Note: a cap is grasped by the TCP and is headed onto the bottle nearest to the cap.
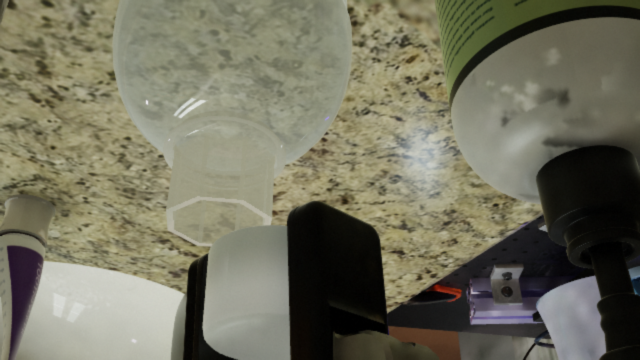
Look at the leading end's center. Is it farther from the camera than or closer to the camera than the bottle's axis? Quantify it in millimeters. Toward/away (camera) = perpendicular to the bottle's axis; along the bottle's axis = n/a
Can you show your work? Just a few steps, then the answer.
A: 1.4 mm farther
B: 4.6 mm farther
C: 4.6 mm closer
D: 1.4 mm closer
Leading end at [277, 257], bottle at [218, 224]
Gap along the axis ≈ 6.5 mm
Pushed straight on, it lands at [278, 230]
Its miss has a component of 3.0 px farther from the camera
Scale that way ≈ 2.18 px/mm
Offset = 3.0 / 2.18 = 1.4 mm
Answer: A
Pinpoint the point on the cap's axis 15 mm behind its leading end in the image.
[274, 324]
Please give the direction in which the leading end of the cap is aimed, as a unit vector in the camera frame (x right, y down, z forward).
[0.00, -0.84, 0.55]
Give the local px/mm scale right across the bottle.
4.7
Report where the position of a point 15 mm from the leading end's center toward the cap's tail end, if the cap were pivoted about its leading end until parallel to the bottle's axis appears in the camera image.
[274, 324]
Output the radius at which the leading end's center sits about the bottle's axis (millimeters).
13.0 mm
